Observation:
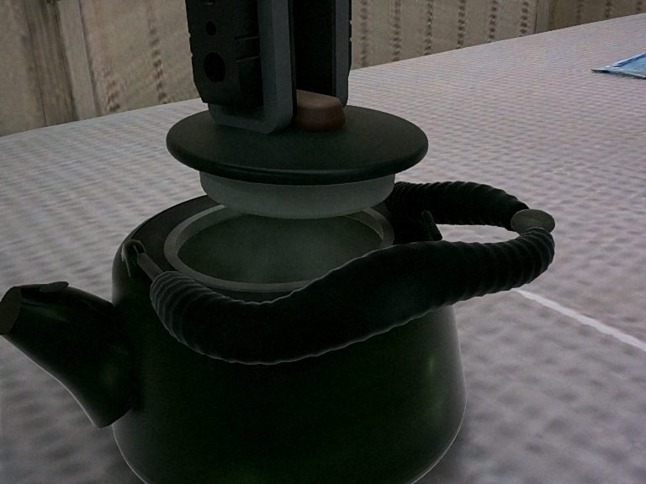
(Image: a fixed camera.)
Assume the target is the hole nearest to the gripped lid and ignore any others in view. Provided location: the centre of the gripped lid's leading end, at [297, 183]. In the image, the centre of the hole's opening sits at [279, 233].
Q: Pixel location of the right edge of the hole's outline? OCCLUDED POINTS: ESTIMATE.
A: [383, 227]
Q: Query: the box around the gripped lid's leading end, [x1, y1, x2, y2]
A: [200, 154, 393, 220]
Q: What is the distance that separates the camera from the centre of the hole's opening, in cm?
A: 17.3 cm
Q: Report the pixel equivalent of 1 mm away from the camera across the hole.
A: 1.5
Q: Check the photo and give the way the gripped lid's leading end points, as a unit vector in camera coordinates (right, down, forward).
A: [-0.03, 0.91, 0.42]
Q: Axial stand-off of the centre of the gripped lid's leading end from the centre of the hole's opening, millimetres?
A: 15.1 mm
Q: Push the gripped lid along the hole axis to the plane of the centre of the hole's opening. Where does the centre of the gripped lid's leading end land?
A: [300, 238]
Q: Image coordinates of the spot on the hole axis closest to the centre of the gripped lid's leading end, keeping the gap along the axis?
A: [275, 179]
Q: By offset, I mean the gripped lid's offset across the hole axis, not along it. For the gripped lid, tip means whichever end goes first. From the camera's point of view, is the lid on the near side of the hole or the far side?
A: The near side.
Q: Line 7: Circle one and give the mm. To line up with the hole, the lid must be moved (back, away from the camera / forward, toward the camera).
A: Back, away from the camera, 4.0 mm
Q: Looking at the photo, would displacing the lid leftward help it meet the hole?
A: Yes
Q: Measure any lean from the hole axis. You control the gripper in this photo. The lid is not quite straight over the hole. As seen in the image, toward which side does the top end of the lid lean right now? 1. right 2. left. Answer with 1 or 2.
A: 1
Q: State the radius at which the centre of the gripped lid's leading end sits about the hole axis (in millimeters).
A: 6.7 mm
